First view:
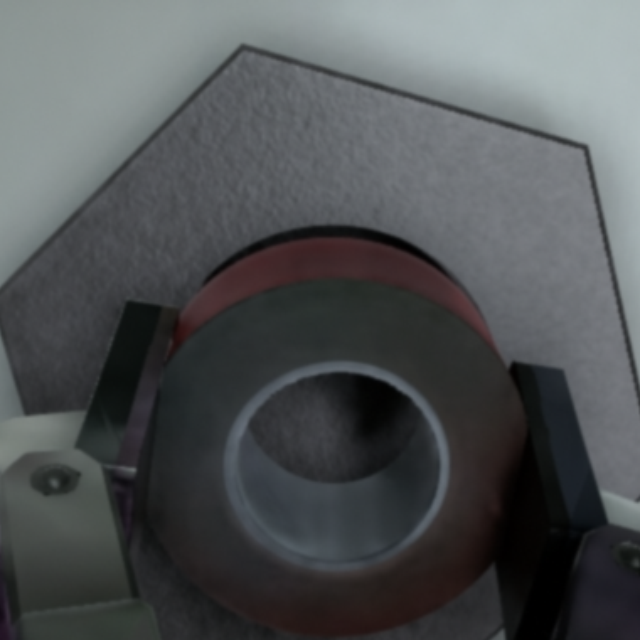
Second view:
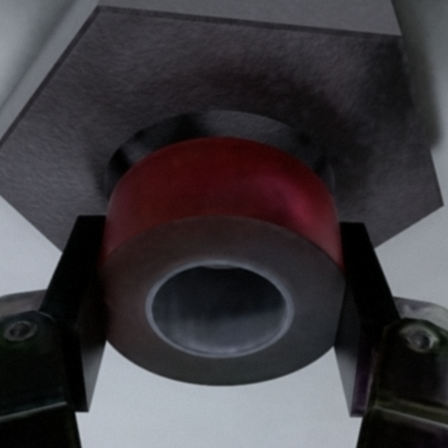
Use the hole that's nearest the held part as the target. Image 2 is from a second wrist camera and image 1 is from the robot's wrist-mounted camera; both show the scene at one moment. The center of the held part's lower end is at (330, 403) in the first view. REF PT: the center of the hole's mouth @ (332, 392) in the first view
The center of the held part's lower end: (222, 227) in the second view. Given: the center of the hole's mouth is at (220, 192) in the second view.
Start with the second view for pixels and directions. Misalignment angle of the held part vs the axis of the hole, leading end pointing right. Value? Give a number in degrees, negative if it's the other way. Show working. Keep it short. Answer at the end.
Leading end at (222, 227)
20 mm back along its center line: (221, 293)
If it were straight, that would be at (224, 304)
The difference has a component of 3.2 px left
At about 4.85 px/mm, that's 3.2 / 4.85 = 0.7 mm
Its tail end leans asin(0.7 / 20) = 2° that way, so its leading end points right
Final answer: 2
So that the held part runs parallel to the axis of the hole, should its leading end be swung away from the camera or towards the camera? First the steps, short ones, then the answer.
Leading end at (222, 227)
20 mm back along its center line: (221, 293)
If it were straight, that would be at (224, 304)
The difference has a component of 9.2 px towards the camera
At about 2.47 px/mm, that's 9.2 / 2.47 = 3.7 mm
Its tail end leans asin(3.7 / 20) = 11° that way, so its leading end points away from the camera
Final answer: Towards
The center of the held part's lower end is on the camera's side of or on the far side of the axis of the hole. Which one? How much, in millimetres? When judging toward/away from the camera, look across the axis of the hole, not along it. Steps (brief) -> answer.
Leading end at (222, 227), hole at (220, 192)
Gap along the axis ≈ 10.3 mm
Pushed straight in, it lands at (222, 192)
Its miss has a component of 0.3 px away from the camera
Scale that way ≈ 2.67 px/mm
Offset = 0.3 / 2.67 = 0.1 mm
Final answer: Far side, 0.1 mm
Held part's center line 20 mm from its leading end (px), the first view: (334, 456)
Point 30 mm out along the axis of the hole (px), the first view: (336, 430)
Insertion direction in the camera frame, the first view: [-0.03, -0.14, 0.99]
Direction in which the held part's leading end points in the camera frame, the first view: [-0.04, -0.33, 0.94]
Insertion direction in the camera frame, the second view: [-0.02, -0.77, 0.64]
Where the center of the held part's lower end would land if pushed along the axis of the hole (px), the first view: (329, 391)
